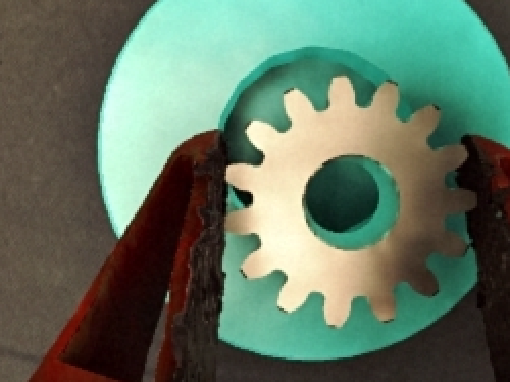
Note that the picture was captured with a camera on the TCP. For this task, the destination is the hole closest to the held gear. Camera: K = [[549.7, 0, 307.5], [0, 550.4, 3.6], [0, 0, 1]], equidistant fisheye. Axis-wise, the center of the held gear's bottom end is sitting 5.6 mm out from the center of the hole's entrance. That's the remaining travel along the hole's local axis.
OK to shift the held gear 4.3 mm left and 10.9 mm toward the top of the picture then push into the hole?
No. Swing the held gear's rear end 5° right, pivoting on its leading end. Then make that move, and slide it straight in.
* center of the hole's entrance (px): (318, 145)
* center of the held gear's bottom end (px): (342, 197)
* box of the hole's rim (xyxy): [217, 46, 418, 245]
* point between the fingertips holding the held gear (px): (345, 164)
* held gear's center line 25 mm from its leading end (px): (351, 202)
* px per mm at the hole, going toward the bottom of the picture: 4.6
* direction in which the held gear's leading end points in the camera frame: [0.00, 0.31, 0.95]
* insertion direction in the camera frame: [-0.08, 0.28, 0.96]
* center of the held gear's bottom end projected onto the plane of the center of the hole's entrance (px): (338, 195)
